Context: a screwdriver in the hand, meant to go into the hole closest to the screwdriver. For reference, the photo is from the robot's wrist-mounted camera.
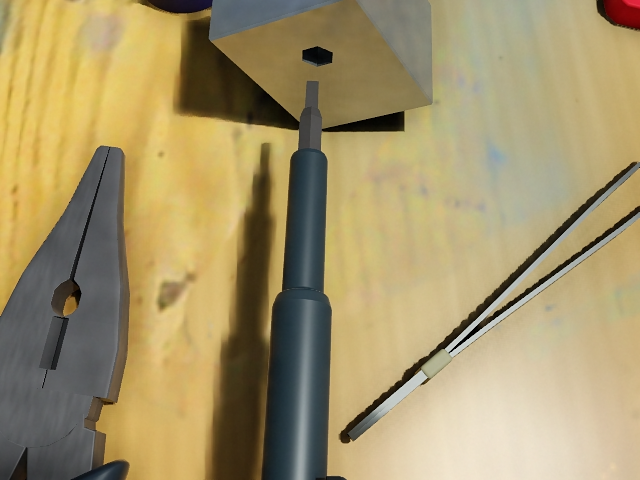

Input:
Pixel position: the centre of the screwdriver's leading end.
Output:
(312, 81)

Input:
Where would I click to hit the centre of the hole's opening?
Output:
(317, 56)

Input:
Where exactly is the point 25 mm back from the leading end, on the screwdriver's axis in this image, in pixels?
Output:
(307, 191)

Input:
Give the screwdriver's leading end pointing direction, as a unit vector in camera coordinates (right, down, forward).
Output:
[0.03, -0.91, 0.41]

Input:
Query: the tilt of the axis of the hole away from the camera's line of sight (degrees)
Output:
56

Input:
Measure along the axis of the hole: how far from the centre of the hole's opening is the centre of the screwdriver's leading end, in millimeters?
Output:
6.0 mm

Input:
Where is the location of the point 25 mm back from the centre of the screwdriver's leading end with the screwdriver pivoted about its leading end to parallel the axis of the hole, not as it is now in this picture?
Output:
(307, 196)

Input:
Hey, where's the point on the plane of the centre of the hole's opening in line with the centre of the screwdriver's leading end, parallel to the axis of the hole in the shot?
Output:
(313, 55)

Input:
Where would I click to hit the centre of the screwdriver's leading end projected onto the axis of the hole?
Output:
(316, 82)

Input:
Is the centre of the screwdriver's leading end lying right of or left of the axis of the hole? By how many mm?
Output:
0.7 mm left

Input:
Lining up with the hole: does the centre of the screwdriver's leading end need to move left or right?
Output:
right

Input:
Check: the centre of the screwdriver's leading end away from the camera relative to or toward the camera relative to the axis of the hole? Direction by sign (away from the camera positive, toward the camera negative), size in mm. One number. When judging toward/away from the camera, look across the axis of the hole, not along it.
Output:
-0.2

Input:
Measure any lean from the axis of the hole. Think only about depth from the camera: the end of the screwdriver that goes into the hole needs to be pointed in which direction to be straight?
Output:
Toward the camera

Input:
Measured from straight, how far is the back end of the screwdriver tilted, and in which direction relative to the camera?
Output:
5°, toward the camera
